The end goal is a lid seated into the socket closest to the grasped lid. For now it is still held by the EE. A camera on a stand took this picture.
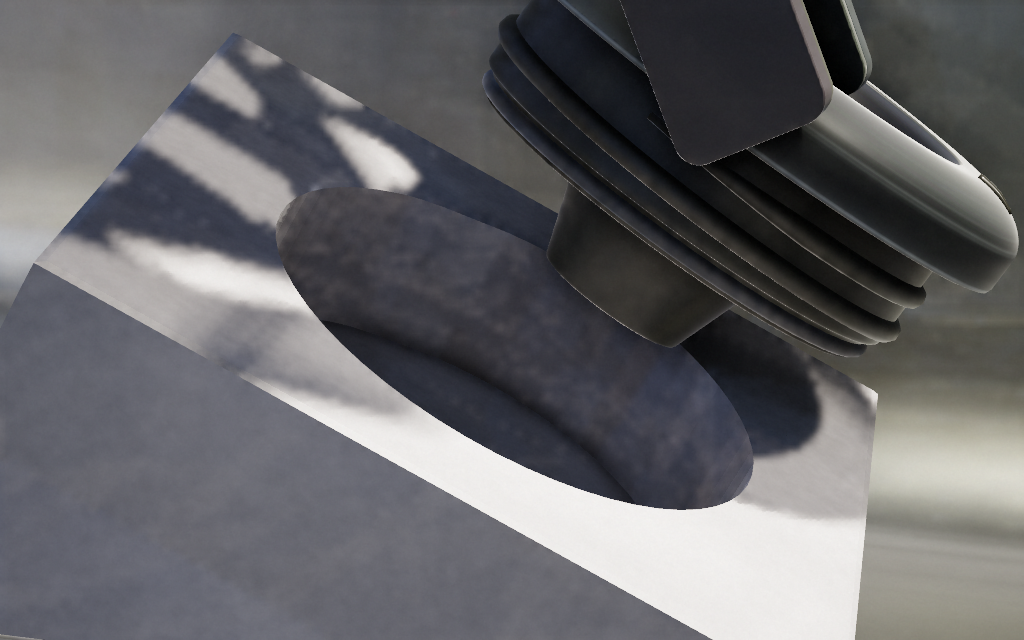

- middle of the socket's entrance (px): (518, 340)
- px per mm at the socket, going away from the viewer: 2.6
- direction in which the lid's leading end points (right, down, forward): [-0.58, 0.79, 0.18]
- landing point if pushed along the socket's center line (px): (599, 317)
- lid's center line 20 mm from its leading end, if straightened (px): (673, 193)
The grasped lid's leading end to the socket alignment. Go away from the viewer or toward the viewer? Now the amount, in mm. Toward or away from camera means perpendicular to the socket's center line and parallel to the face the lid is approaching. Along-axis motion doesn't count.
toward, 25.1 mm
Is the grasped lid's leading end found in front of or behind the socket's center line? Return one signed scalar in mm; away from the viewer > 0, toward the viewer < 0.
+25.1
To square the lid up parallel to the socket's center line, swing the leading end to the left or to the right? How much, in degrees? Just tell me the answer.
right, 5.6°
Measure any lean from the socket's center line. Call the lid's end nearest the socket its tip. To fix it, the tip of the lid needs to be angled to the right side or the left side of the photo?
It needs to be angled to the right side.
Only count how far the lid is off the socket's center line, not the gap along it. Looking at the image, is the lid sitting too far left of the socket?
No
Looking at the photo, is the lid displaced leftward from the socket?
No
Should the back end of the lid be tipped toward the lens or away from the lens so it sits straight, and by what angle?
Toward the lens, 11.3°
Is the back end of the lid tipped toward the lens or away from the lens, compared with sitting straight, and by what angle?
Away from the lens, 11.3°
